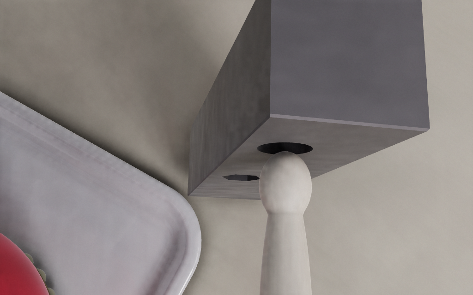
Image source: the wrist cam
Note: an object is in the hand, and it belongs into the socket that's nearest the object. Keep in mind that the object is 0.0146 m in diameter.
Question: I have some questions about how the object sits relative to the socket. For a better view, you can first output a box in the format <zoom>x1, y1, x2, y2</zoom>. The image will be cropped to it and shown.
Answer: <zoom>160, 75, 380, 295</zoom>
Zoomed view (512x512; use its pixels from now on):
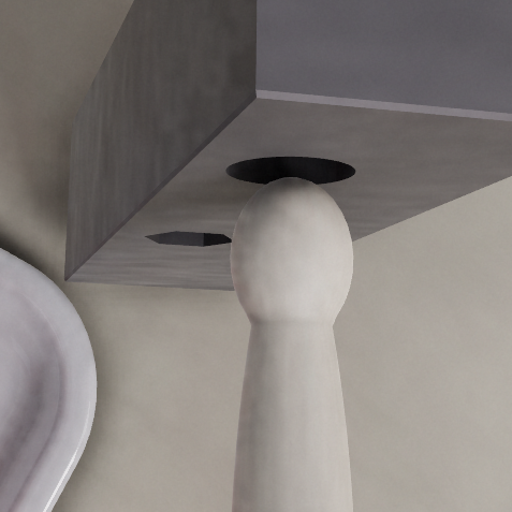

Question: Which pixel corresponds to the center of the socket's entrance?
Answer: [290, 171]

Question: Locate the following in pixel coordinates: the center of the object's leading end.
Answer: [291, 178]

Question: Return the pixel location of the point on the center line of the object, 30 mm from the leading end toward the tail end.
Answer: [291, 431]

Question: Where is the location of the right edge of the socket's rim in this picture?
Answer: [355, 172]

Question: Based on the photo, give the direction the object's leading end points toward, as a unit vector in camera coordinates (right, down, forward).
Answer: [0.02, -0.97, 0.23]

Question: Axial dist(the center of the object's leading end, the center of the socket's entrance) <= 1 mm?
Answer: yes

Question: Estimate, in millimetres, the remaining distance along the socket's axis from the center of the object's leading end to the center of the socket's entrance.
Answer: 0.1 mm

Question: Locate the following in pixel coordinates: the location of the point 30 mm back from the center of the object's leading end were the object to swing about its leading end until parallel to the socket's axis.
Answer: [289, 431]

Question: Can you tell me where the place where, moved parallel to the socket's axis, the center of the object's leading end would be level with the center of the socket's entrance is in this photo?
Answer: [291, 177]

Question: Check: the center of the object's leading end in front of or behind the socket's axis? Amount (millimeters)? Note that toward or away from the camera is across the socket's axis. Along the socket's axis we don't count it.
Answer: behind, 3.0 mm

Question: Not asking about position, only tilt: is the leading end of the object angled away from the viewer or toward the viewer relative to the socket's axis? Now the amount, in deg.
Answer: 0°

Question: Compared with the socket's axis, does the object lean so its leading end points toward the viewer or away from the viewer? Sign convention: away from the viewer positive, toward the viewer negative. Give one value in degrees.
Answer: 0

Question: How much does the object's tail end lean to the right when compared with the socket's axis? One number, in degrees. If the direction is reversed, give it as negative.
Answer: 0

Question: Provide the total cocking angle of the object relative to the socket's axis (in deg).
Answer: 1°
